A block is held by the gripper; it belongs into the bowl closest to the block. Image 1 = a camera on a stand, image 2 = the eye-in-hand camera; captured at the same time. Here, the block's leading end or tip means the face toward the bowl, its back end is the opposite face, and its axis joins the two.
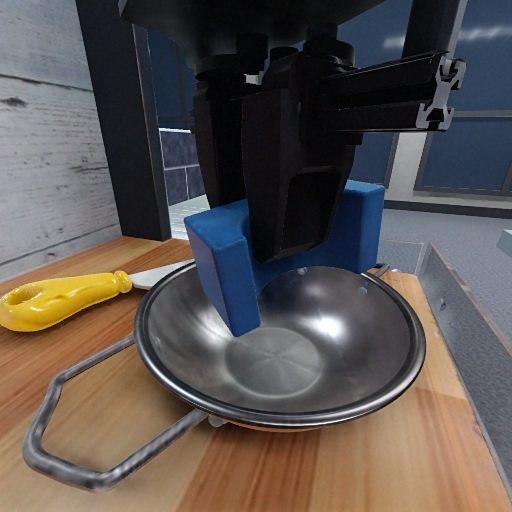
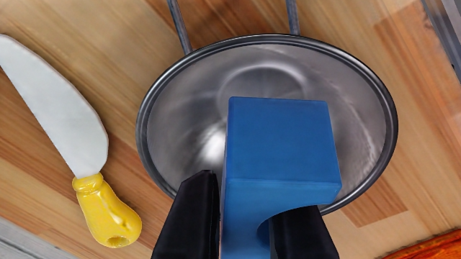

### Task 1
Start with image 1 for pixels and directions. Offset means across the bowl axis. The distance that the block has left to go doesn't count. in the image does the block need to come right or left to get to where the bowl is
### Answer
left

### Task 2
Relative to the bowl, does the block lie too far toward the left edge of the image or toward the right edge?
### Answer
It lies too far toward the right edge.

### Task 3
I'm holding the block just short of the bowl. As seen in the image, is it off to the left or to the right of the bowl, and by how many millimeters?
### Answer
To the right, 4.5 mm

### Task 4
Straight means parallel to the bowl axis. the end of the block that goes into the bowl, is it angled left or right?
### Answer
right

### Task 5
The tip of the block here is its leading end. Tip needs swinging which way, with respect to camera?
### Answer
Toward the camera.

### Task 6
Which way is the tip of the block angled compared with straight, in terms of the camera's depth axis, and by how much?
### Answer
Away from the camera, 7°

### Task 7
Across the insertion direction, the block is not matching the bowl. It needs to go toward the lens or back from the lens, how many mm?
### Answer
Toward the lens, 3.4 mm.

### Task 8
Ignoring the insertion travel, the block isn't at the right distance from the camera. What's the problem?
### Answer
It's too far from the camera.

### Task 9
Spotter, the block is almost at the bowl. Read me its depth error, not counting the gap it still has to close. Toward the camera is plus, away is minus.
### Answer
-3.4 mm
